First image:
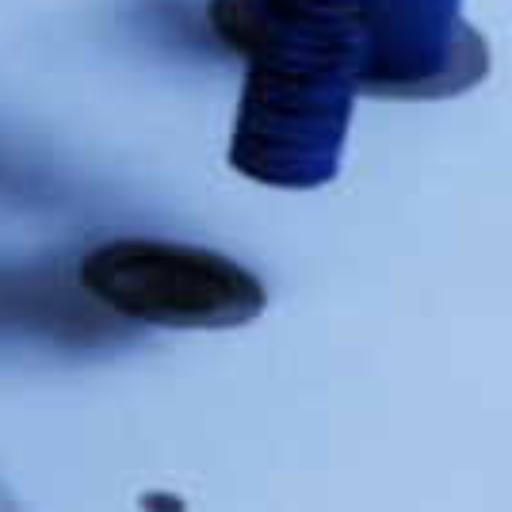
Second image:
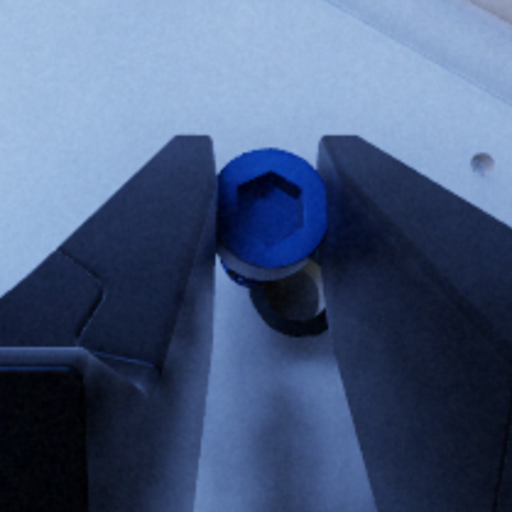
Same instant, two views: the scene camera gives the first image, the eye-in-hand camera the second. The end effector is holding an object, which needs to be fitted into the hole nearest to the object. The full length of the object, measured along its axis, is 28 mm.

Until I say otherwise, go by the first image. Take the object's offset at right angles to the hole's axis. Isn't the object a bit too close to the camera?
No
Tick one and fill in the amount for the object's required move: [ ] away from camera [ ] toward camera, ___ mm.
Toward camera, 4.8 mm
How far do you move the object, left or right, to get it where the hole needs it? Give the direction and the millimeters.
5.8 mm left
